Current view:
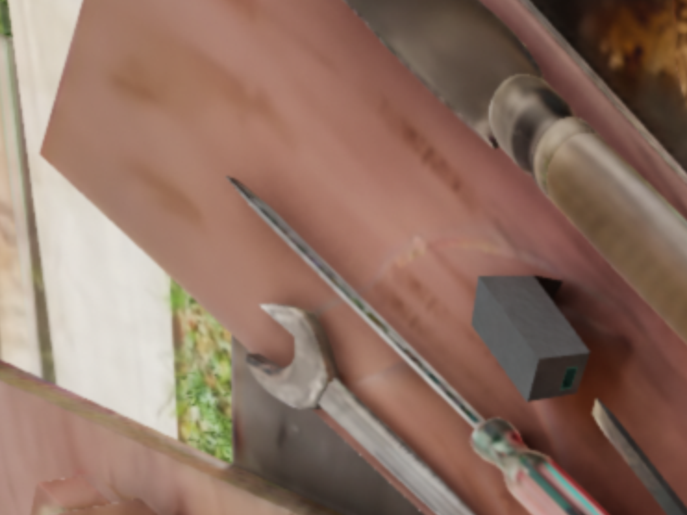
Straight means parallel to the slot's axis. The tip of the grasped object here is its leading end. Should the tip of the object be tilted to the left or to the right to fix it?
The tip should be tilted to the right.

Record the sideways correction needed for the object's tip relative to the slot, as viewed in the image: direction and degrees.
Right, 2°

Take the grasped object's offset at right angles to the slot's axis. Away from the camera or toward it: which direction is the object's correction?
Away from the camera.

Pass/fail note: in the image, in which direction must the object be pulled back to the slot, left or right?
Left

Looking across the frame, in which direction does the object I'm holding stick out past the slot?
To the right.
